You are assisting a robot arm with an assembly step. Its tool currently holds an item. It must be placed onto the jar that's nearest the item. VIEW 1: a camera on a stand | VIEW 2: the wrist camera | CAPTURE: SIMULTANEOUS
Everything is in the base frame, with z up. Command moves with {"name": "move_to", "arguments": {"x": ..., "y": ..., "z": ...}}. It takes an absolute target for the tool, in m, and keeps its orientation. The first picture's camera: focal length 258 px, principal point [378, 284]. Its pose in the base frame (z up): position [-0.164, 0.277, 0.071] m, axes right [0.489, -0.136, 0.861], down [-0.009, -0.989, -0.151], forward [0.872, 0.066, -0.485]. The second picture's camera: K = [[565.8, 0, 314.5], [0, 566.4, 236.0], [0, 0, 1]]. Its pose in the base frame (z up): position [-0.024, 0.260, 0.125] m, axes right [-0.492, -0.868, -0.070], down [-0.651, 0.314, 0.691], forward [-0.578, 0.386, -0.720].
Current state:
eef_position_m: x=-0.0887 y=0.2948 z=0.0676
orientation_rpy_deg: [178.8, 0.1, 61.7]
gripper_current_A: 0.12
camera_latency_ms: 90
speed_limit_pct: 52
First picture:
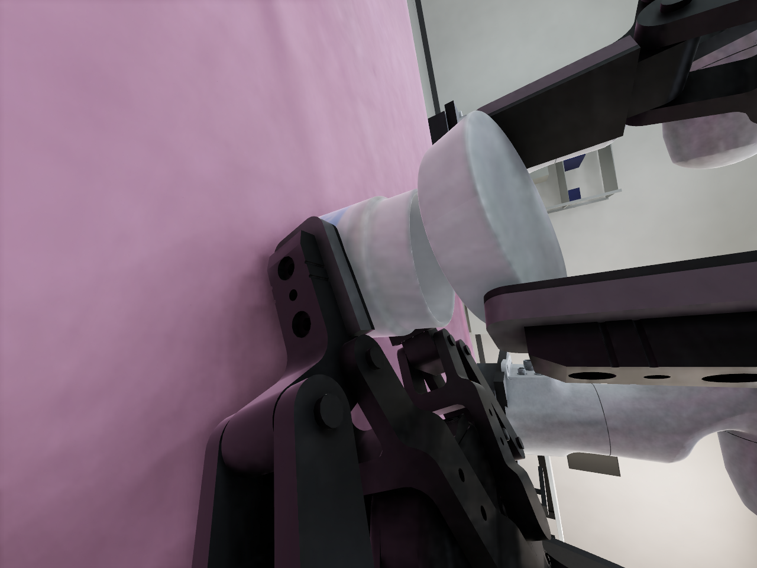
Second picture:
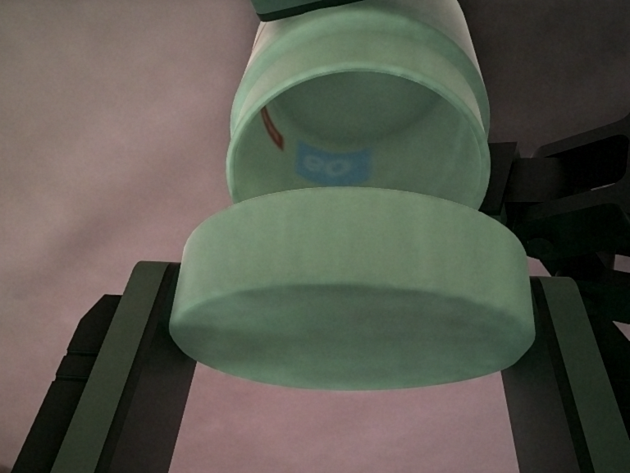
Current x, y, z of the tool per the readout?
x=-0.0887 y=0.2948 z=0.0676
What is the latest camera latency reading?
90 ms
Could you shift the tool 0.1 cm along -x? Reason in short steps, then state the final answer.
Now at x=-0.0887 y=0.2948 z=0.0676
Move by x=-0.0010 y=0.0000 z=0.0000
x: -0.0887 - 0.0010 = -0.0897
y: 0.2948 + 0.0000 = 0.2948
z: 0.0676 + 0.0000 = 0.0676
Answer: {"name": "move_to", "arguments": {"x": -0.0897, "y": 0.2948, "z": 0.0676}}
